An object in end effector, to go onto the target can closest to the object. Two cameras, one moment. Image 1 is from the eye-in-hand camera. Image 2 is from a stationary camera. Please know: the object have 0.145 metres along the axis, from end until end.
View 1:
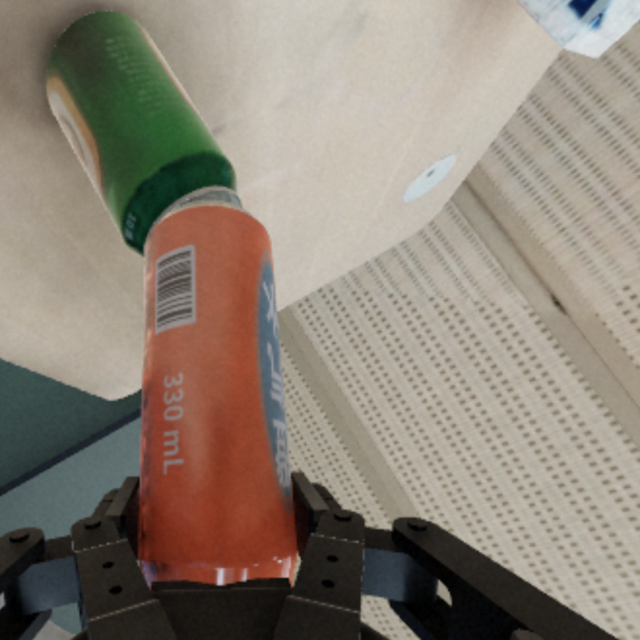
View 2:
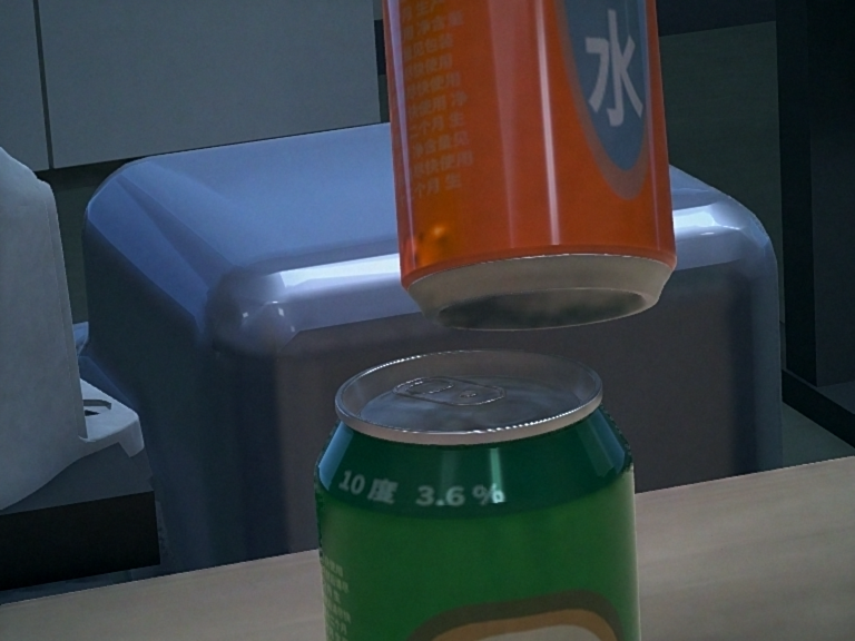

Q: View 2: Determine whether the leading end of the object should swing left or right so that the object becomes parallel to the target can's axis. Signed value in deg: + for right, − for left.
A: -0.9

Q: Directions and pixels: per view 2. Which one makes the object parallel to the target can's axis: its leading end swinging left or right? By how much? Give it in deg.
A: Left, 0.9°

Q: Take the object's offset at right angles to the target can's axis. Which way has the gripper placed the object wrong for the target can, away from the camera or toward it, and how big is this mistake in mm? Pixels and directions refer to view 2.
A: Away from the camera, 3.9 mm.

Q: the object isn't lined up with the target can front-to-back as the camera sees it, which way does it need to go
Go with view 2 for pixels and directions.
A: forward, toward the camera

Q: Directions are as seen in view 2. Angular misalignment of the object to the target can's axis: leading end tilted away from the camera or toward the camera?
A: Toward

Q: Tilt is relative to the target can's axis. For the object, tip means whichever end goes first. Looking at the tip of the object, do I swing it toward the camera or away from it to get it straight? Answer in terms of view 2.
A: Away
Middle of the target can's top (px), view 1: [195, 236]
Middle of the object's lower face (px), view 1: [207, 240]
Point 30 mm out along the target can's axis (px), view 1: [223, 284]
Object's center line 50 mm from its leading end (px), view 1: [210, 340]
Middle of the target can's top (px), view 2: [468, 388]
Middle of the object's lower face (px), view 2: [541, 309]
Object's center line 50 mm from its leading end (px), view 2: [523, 72]
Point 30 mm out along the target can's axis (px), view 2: [459, 247]
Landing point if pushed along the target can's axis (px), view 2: [545, 378]
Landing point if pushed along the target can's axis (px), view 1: [192, 215]

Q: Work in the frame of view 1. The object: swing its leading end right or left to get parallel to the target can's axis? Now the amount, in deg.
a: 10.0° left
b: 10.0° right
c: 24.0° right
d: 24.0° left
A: d

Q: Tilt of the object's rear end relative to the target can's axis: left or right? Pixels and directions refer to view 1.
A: Left

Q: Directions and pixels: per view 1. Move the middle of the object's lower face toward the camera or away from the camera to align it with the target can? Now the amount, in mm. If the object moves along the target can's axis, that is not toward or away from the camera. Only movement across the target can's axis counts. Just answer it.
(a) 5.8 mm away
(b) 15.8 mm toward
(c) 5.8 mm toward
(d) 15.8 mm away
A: d

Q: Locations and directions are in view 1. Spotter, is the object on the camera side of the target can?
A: Yes
